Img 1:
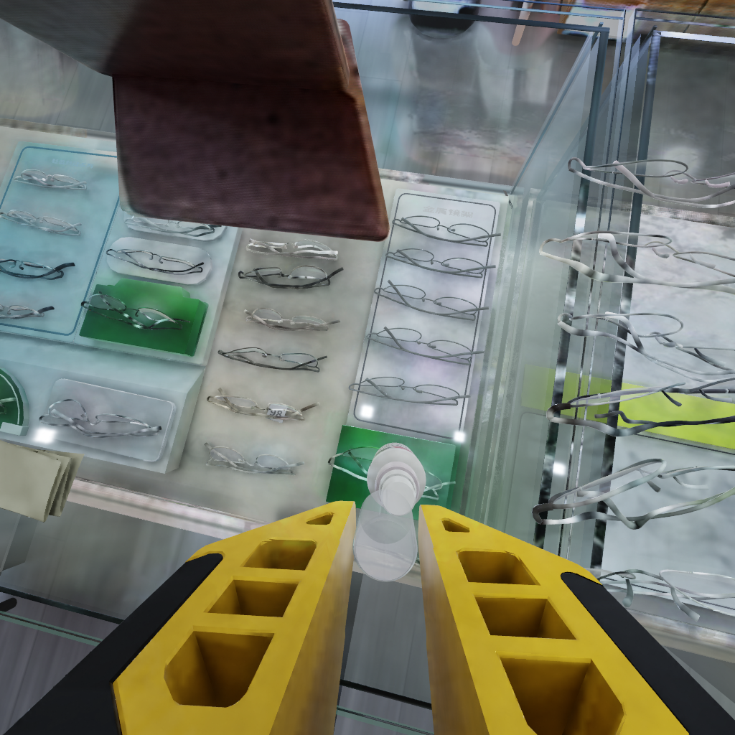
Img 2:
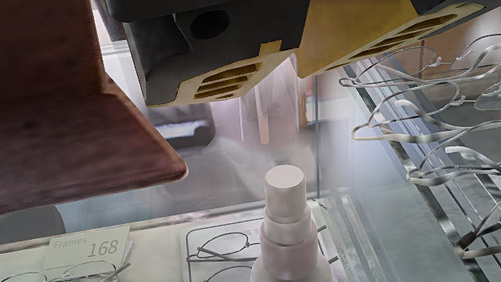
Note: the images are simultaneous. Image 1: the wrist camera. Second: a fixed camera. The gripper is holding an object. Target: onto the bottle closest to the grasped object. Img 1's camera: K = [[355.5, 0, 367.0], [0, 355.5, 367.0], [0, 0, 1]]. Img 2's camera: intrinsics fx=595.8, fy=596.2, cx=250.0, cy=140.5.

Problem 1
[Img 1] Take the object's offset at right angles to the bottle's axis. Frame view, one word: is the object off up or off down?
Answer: down
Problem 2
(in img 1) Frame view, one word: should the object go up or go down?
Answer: up
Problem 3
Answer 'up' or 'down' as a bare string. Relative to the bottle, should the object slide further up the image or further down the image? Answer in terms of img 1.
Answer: up
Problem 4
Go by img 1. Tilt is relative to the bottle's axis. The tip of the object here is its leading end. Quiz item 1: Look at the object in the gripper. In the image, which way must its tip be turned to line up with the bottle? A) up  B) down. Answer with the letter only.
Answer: B
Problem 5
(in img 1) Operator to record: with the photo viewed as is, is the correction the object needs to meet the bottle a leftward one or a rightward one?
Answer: Rightward
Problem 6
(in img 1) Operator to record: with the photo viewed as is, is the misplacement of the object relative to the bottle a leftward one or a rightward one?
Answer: Leftward
